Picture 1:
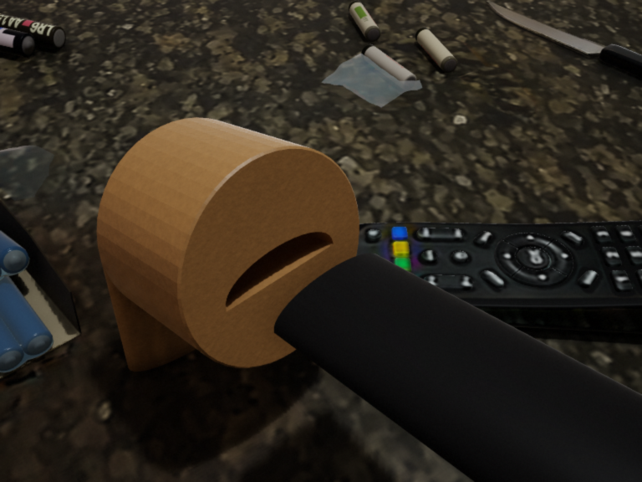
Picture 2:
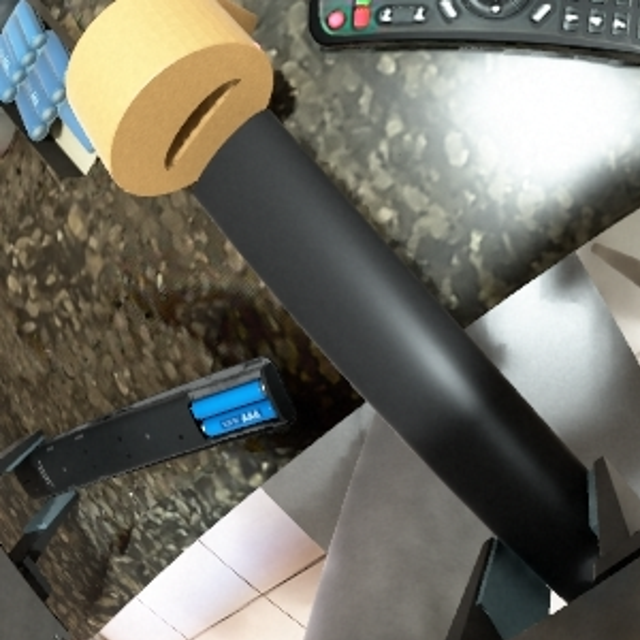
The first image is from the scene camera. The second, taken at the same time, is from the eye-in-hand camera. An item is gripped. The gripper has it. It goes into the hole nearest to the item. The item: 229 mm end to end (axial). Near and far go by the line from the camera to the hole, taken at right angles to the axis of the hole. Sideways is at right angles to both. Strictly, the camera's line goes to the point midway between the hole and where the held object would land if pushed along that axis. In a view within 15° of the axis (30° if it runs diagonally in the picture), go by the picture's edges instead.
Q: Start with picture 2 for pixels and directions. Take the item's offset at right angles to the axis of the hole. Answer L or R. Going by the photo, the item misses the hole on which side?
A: R
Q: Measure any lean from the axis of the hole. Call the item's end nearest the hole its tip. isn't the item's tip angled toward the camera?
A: yes
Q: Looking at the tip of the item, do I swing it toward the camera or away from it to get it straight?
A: Away
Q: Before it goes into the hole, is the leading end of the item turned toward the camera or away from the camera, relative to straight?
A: toward
